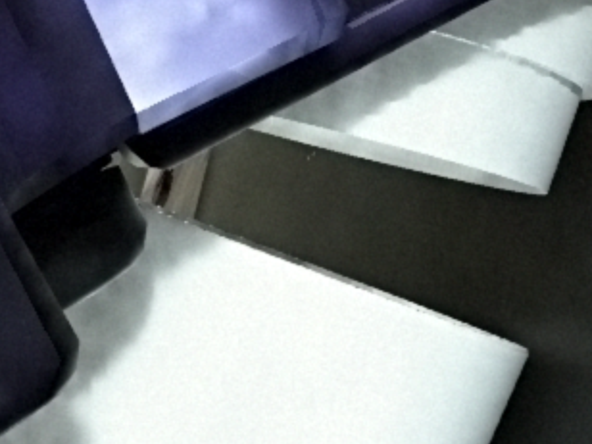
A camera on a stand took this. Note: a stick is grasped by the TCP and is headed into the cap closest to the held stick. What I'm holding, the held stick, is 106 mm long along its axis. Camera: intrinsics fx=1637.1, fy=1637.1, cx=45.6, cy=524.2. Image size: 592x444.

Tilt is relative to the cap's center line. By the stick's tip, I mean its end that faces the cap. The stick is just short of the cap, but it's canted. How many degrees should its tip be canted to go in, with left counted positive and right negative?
+6°

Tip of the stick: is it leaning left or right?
Right.

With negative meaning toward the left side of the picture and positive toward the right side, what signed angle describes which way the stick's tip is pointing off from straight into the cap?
+6°
